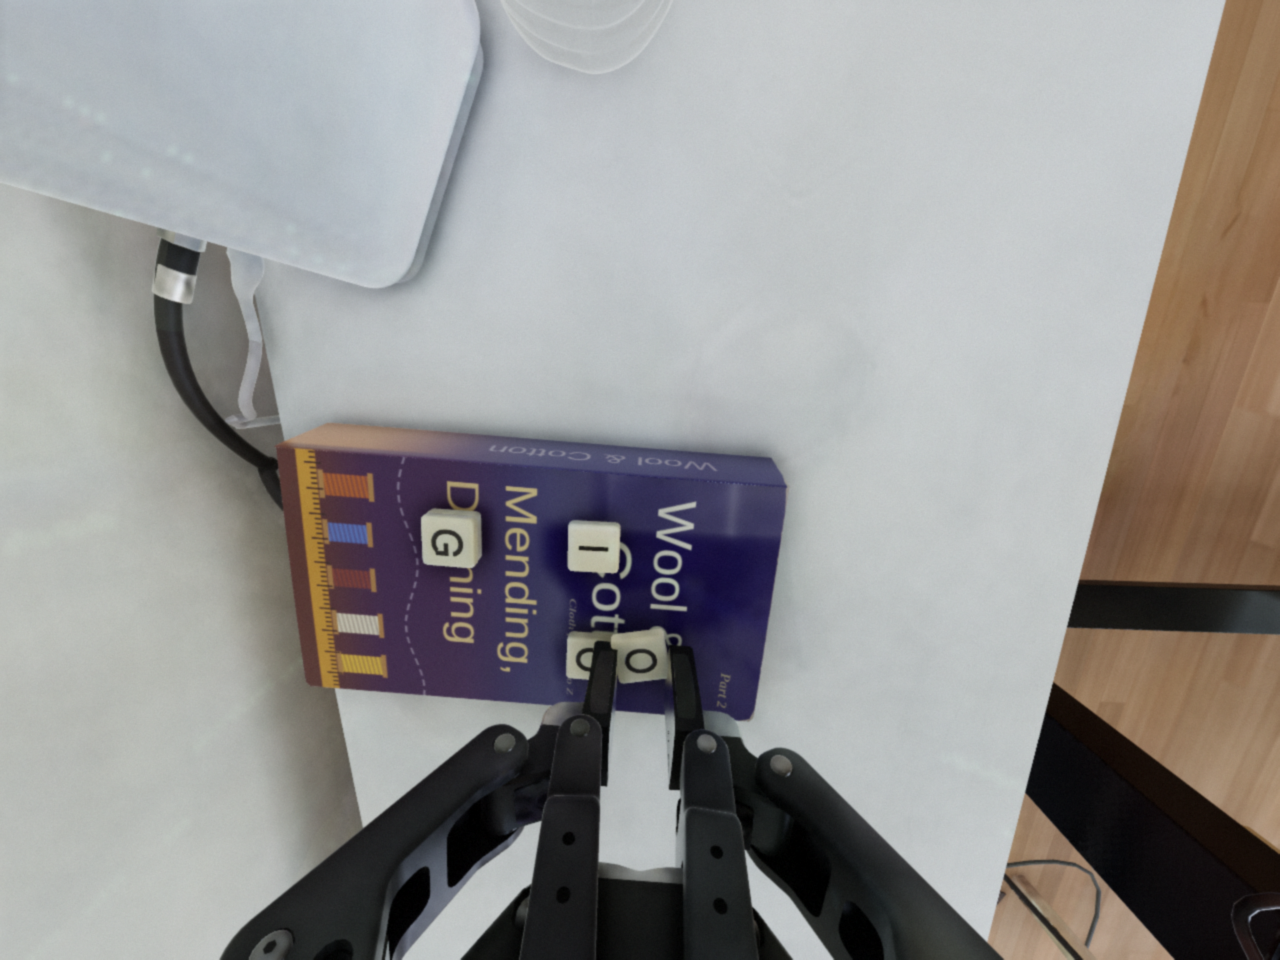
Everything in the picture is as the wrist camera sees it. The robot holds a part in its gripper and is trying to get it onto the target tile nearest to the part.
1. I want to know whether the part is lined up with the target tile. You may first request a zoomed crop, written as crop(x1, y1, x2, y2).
crop(510, 430, 800, 720)
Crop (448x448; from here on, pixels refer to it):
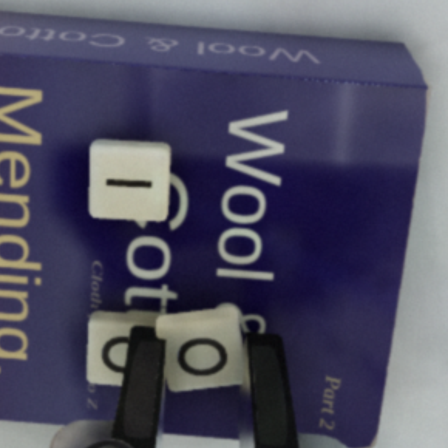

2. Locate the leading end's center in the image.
[202, 343]

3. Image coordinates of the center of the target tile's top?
[124, 355]

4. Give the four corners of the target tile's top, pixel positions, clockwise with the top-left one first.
[87, 319], [163, 325], [159, 390], [85, 385]

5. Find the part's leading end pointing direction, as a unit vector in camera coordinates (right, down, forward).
[0.02, -0.31, 0.95]

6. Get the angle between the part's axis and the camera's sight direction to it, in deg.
40°

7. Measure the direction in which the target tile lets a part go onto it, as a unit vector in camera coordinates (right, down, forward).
[0.02, -0.24, 0.97]

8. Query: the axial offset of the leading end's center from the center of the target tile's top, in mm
9.6 mm

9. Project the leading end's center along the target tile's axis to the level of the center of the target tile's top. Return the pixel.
[203, 320]

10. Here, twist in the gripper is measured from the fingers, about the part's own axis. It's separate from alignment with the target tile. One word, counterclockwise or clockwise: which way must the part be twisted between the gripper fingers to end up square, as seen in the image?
clockwise

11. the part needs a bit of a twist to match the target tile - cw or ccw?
cw

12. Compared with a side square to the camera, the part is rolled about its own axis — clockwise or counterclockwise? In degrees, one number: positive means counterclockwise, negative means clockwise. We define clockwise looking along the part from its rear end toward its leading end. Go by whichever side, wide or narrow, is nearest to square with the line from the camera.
11

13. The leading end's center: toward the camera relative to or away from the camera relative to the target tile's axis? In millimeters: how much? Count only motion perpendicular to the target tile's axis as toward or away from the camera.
Toward, 12.9 mm

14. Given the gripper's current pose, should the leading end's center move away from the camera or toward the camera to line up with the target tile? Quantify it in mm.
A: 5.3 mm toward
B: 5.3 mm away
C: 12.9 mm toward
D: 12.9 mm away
D

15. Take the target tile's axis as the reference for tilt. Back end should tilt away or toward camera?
toward
